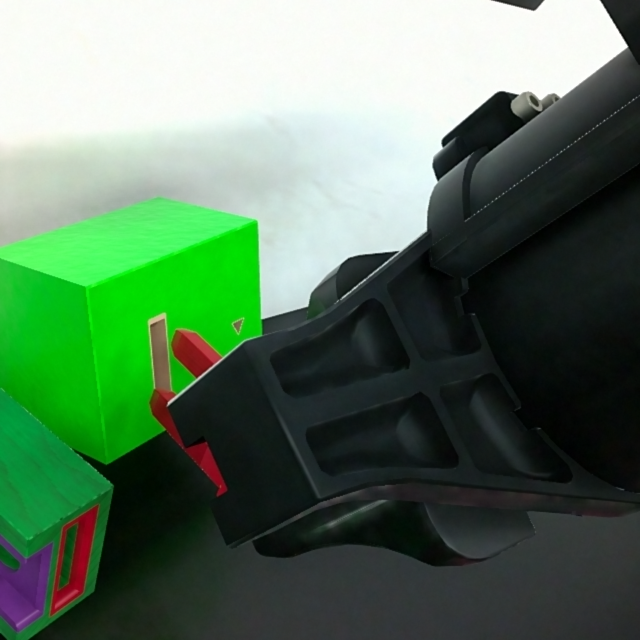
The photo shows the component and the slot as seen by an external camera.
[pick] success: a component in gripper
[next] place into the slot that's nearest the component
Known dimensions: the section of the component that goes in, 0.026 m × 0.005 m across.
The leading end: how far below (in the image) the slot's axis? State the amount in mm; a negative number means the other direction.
-0.1
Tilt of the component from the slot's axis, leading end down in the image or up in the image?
up
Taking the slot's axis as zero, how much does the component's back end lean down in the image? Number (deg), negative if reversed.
19
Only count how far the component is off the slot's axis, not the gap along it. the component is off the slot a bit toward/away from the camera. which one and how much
toward, 11.0 mm
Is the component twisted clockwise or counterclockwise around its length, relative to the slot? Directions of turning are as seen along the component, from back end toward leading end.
clockwise
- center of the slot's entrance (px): (161, 364)
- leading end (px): (165, 366)
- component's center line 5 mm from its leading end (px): (176, 376)
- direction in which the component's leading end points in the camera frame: [-0.65, -0.54, 0.54]
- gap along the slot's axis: 11.2 mm
